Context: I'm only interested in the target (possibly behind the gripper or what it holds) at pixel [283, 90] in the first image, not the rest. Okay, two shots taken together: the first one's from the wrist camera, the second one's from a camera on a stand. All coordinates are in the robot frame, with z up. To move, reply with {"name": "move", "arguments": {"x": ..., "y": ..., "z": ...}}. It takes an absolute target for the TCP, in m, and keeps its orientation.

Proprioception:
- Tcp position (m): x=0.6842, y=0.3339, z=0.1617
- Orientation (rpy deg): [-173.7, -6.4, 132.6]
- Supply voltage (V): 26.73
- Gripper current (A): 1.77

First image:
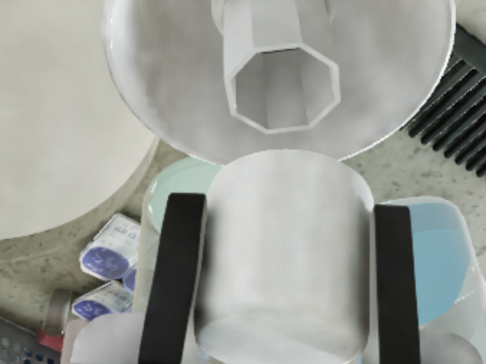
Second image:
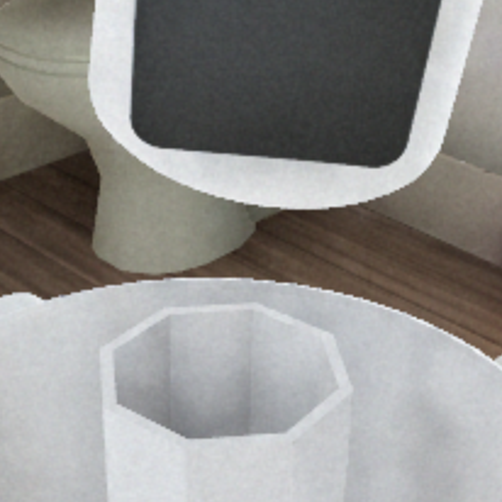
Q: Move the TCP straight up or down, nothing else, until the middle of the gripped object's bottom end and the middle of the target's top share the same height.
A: {"name": "move", "arguments": {"x": 0.6842, "y": 0.3339, "z": 0.1313}}
